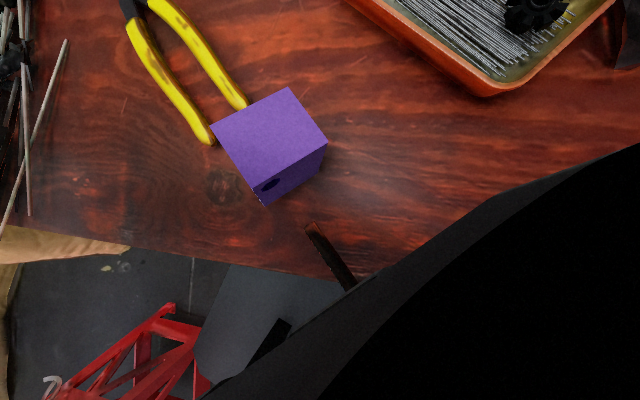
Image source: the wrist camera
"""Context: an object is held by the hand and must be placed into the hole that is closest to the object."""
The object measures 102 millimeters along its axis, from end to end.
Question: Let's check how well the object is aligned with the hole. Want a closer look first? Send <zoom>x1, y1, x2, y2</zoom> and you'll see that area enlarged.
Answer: <zoom>220, 150, 360, 290</zoom>
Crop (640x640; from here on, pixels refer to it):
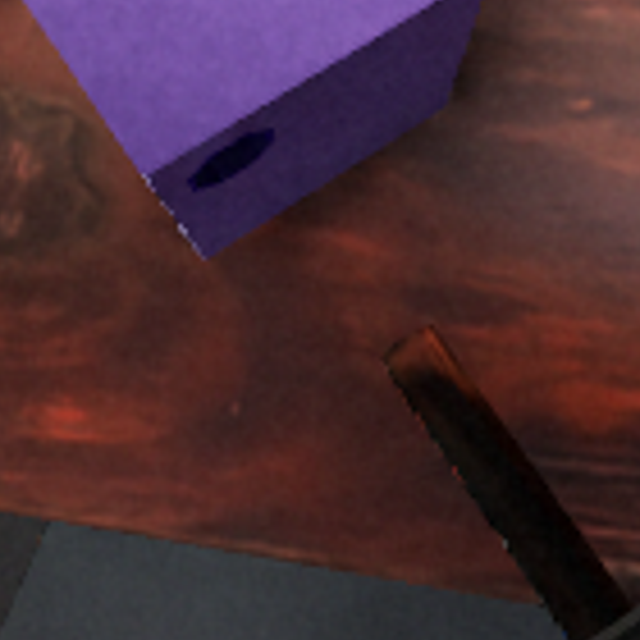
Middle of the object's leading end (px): [407, 344]
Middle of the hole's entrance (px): [232, 160]
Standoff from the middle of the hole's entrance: 28 mm
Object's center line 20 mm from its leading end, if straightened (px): [507, 489]
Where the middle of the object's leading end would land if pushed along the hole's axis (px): [274, 154]
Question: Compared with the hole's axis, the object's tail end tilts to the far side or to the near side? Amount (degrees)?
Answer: 14° to the near side
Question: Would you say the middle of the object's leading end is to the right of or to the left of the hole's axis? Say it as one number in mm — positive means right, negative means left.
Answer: 4
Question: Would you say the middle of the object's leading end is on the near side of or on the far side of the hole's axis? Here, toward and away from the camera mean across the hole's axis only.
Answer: Far side
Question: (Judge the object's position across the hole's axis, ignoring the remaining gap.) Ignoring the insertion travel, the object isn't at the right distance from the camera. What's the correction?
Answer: Bring it closer to the camera.
